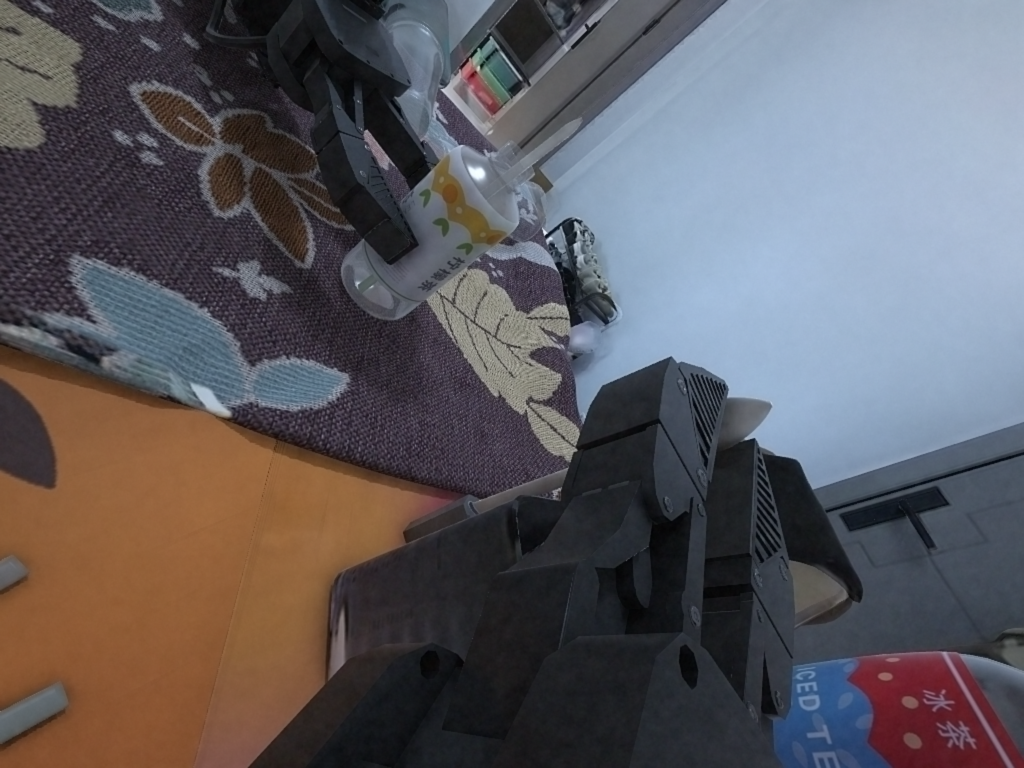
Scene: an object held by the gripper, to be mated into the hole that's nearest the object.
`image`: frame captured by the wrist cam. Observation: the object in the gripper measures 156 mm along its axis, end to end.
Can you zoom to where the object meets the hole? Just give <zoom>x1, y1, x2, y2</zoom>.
<zoom>440, 440, 540, 540</zoom>
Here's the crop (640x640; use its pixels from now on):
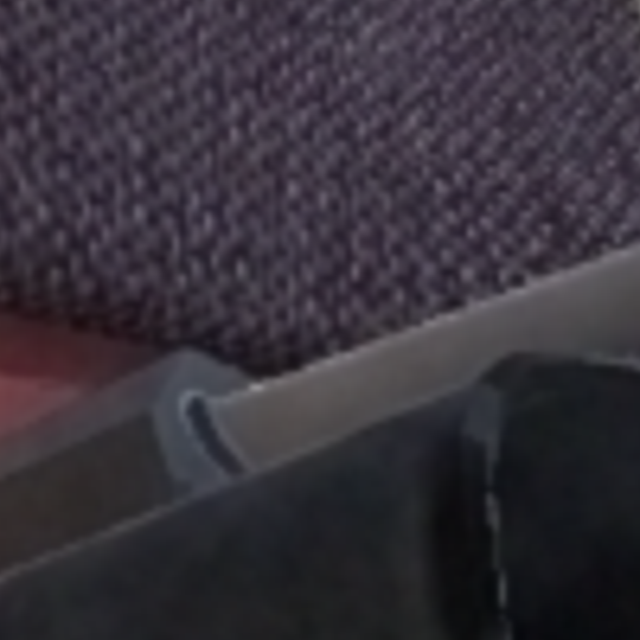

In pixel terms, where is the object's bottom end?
[236, 441]

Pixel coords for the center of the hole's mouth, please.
[222, 445]

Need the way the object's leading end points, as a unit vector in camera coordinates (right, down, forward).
[-0.73, 0.40, 0.55]

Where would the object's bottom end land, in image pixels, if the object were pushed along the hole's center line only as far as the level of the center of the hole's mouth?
[188, 463]

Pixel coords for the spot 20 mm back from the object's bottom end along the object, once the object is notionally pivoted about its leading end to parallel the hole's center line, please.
[406, 366]

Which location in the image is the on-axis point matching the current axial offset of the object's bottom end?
[270, 423]

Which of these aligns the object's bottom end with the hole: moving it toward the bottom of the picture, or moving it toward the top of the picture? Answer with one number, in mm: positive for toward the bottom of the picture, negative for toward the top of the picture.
0

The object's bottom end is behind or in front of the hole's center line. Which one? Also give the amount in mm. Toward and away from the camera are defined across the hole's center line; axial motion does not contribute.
In front, 5 mm

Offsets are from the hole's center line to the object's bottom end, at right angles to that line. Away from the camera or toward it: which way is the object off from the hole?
toward

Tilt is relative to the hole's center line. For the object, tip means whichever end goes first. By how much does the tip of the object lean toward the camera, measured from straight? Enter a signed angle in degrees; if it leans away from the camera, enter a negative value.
-4°

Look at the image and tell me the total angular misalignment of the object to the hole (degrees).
5°
